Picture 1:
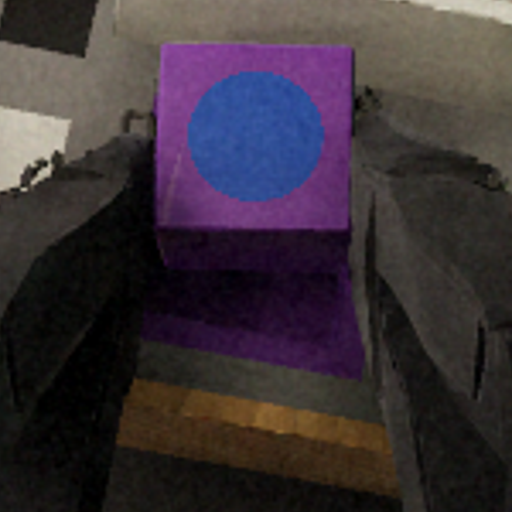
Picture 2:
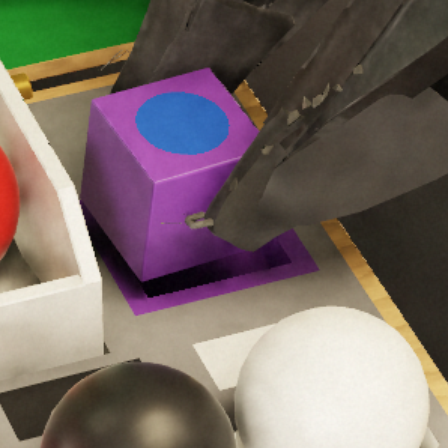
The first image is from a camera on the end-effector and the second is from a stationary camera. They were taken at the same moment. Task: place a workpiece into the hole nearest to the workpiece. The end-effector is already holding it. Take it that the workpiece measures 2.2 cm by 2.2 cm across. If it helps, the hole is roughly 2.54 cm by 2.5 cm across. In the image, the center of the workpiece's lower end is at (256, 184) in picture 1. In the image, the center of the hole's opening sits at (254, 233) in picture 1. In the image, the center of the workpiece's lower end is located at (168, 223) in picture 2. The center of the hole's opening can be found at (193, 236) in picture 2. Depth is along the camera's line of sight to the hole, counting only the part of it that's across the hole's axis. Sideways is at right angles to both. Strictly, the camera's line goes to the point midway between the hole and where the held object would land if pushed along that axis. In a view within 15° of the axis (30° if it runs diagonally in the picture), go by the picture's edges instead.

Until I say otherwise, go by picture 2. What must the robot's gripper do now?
Swing the workpiece's rear end 6° left and 5° away from the camera, pivoting on its leading end. Roll it 9° clockwise, as seen from its rear end. Move the workpiece 4.1 mm right and 2.7 mm away from the camera. Then push it straight in.

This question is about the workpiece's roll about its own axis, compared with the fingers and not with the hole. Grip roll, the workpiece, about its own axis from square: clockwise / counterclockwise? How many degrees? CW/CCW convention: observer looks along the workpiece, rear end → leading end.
2° clockwise

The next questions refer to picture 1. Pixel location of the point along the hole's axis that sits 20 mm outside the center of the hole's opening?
(275, 186)

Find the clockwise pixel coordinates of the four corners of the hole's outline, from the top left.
(176, 122), (366, 162), (336, 349), (136, 307)

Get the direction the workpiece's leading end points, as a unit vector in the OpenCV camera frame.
[0.02, 0.33, 0.94]

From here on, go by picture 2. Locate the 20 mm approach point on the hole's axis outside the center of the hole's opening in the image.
(192, 138)

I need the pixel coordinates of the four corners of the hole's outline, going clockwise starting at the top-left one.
(97, 208), (238, 176), (292, 264), (147, 298)

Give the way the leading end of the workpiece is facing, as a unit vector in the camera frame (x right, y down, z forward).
[-0.13, 0.74, 0.66]

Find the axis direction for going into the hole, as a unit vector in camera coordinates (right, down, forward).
[-0.01, 0.80, 0.61]

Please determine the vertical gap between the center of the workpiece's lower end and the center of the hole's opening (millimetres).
4.8

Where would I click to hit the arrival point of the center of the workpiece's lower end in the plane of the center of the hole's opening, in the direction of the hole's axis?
(168, 246)

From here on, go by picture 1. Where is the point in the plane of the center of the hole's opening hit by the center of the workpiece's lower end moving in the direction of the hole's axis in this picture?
(252, 196)

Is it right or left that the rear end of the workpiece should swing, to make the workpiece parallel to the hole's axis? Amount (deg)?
6° right

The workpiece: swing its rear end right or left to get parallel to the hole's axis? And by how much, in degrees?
6° right

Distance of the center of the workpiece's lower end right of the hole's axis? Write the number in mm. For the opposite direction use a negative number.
-2.1
